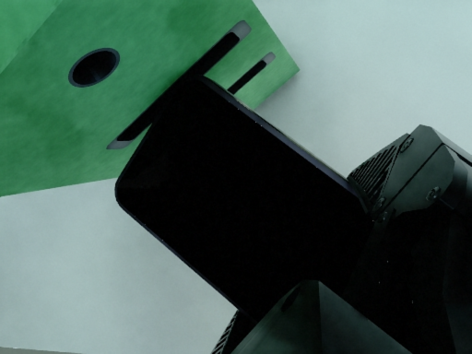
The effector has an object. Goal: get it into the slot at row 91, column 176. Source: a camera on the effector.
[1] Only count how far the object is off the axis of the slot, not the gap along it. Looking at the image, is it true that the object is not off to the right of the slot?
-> Yes

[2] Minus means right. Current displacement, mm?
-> 23 mm

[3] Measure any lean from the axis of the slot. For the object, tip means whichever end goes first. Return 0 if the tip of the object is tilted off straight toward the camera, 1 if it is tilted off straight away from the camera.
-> 1

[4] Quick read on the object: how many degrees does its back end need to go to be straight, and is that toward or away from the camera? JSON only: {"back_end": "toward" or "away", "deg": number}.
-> {"back_end": "away", "deg": 5}

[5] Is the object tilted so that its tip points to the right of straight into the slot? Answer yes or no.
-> no

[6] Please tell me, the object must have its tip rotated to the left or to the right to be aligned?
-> To the right.

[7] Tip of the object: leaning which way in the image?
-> Left
